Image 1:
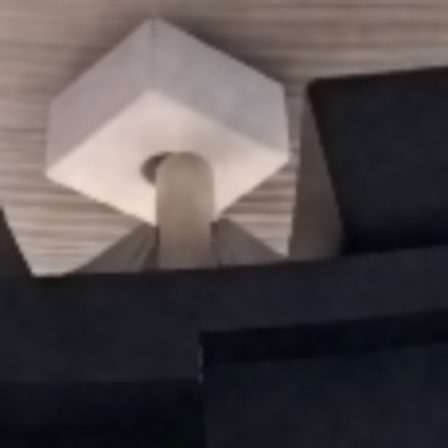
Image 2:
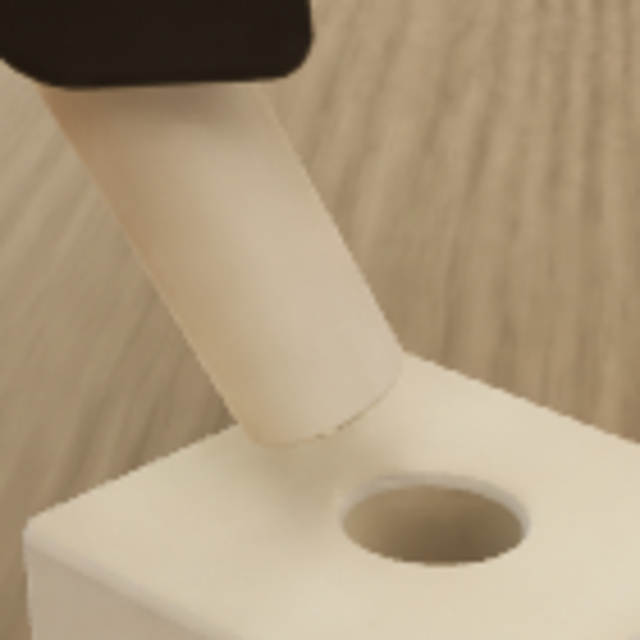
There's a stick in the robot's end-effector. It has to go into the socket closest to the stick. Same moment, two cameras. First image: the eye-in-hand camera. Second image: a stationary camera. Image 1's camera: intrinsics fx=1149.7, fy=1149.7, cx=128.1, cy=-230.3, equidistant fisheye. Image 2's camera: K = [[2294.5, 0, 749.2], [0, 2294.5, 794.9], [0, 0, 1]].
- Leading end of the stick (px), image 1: [184, 176]
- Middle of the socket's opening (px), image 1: [170, 172]
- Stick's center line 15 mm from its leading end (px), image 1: [185, 220]
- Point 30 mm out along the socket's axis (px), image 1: [170, 331]
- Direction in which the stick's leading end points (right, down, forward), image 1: [0.04, -0.09, 0.99]
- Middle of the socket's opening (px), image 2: [434, 512]
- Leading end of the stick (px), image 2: [327, 399]
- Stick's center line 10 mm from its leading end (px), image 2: [229, 226]
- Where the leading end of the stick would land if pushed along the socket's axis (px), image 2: [327, 485]
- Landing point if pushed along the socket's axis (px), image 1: [184, 151]
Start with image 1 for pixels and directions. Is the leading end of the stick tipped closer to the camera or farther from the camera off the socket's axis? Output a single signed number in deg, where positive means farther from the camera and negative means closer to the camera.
27.9
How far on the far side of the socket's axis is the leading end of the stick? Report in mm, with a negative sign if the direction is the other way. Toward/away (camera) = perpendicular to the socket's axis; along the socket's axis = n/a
-5.6
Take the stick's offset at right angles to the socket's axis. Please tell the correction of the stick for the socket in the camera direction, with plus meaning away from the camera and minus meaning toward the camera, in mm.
+5.6 mm
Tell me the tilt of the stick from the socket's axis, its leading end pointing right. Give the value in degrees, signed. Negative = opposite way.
0.0
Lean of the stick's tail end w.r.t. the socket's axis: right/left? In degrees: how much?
0.0 degrees
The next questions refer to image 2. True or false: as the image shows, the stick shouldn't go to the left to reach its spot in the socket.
True
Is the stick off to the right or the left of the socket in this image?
The left
